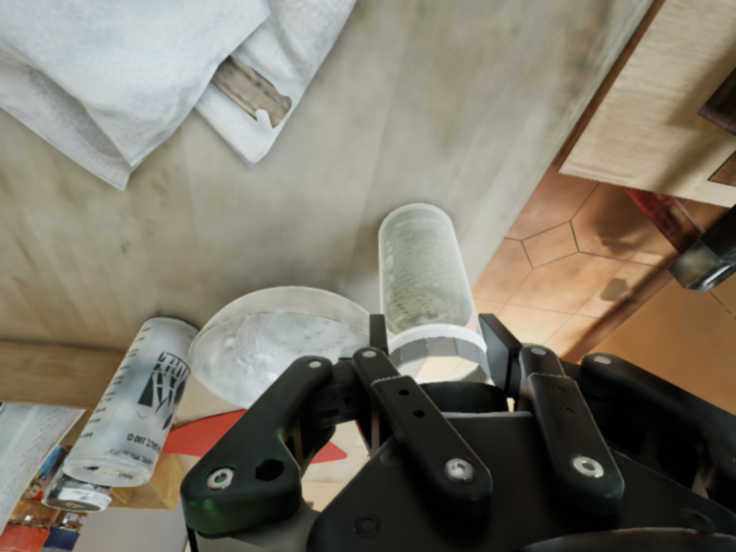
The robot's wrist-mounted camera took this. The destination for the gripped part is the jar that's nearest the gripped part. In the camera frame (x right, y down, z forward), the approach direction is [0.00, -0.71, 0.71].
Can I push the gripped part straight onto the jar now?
Not yet. Tilt the gripped part's rear end 12 degrees toward the viewer, pivoting on its leading end. Then guide it straight on.
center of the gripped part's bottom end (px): (441, 399)
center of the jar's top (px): (436, 382)
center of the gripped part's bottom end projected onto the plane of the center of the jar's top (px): (438, 381)
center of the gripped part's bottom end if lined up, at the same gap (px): (439, 400)
